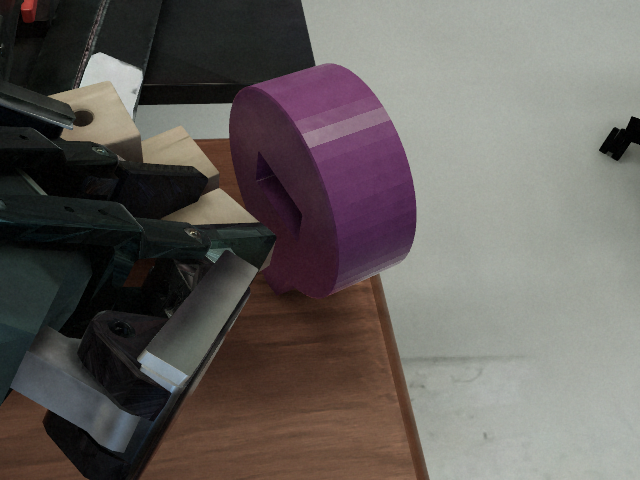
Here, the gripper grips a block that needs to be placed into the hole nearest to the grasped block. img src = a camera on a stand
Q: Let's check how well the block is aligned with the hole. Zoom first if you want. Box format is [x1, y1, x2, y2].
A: [170, 110, 370, 310]
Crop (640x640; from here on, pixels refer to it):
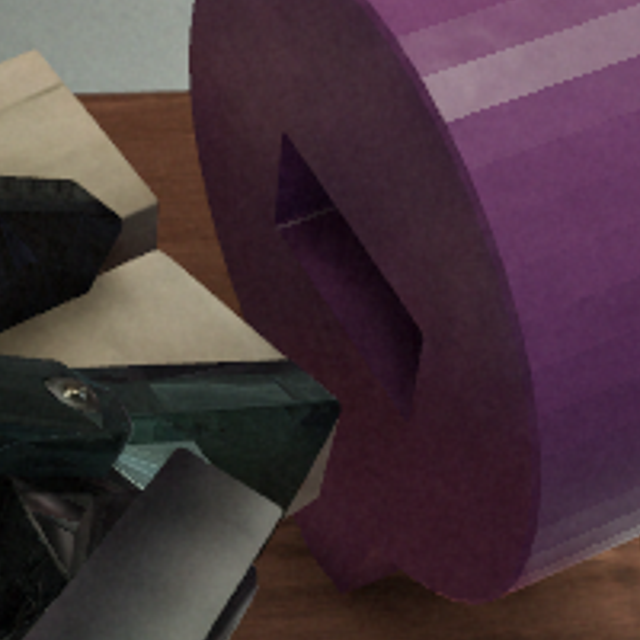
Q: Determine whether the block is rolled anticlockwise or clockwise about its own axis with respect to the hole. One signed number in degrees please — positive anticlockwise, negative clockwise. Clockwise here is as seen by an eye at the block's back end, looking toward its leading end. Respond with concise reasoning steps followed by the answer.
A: Across its leading end, its midline runs from (151, 293) to (334, 452)
Matched to the hole, that would run from (152, 286) to (332, 458)
So it's rolled about 4° anticlockwise
=> +4
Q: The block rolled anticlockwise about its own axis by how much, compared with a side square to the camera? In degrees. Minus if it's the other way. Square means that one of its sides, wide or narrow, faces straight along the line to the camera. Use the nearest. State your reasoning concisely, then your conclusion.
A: Across its leading end, its midline runs from (151, 293) to (334, 452)
Square to the camera, that would run from (175, 251) to (305, 489)
So it's rolled about 33° anticlockwise
=> +33
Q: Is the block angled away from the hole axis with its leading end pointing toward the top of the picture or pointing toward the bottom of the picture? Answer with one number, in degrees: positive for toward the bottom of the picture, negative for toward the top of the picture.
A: -6
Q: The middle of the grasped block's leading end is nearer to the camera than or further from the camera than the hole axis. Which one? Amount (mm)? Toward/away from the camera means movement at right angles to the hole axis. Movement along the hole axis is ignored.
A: Further, 5.3 mm
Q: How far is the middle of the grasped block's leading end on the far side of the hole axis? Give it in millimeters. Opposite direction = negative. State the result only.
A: +5.3
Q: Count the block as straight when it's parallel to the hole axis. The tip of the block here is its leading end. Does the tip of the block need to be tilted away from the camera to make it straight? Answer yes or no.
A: no
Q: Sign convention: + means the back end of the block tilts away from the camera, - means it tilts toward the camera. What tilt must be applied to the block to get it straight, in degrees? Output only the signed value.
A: +17
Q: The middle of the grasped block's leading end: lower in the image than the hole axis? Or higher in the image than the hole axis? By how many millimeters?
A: Lower, 5.6 mm
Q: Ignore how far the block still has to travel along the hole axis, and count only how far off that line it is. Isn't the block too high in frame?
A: No
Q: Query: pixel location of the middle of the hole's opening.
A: (345, 276)
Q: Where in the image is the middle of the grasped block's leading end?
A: (240, 371)
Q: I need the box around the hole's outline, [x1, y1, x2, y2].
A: [274, 127, 424, 425]
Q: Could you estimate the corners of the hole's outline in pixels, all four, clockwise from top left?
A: (282, 127), (424, 334), (408, 425), (274, 224)
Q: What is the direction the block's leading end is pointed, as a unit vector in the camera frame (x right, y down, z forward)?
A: [0.67, -0.41, 0.62]
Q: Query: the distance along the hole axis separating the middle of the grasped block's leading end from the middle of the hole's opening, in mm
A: 13.4 mm
